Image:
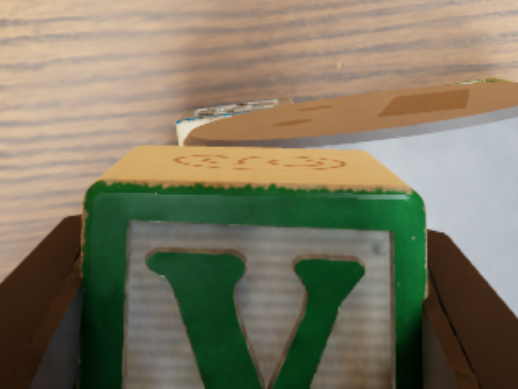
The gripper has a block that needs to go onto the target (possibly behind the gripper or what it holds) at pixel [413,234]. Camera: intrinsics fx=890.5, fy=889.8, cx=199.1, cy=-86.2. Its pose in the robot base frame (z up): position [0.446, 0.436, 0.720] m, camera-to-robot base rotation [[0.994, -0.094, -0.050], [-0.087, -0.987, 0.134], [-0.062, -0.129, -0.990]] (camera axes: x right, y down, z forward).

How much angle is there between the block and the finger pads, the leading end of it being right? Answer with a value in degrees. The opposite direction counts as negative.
0
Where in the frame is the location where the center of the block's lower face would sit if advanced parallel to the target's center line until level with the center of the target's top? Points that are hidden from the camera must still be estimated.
(251, 207)
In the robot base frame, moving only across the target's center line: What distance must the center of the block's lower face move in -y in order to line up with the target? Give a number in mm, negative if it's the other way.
+5.9
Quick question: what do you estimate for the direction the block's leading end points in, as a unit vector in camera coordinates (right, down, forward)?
[0.05, 0.15, 0.99]
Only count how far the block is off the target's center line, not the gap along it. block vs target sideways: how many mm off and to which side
25.6 mm, left
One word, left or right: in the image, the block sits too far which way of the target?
left
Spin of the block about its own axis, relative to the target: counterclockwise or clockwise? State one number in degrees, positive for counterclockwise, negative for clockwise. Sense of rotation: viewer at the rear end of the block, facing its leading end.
-9
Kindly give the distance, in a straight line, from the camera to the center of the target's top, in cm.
15.4 cm
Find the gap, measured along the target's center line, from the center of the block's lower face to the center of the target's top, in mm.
40.6 mm
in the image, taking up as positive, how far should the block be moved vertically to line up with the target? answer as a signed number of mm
-3.7 mm
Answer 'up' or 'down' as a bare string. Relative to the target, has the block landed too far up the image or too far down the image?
up
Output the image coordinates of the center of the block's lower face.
(249, 276)
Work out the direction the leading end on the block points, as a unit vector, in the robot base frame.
[-0.01, -0.02, -1.00]
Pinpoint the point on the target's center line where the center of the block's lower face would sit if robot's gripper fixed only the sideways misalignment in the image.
(476, 315)
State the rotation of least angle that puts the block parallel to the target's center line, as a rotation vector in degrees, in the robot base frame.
[1, -1, 0]
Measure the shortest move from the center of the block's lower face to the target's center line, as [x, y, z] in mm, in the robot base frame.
[25.2, -5.9, 0.0]
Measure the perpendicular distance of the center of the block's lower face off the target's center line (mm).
25.9 mm
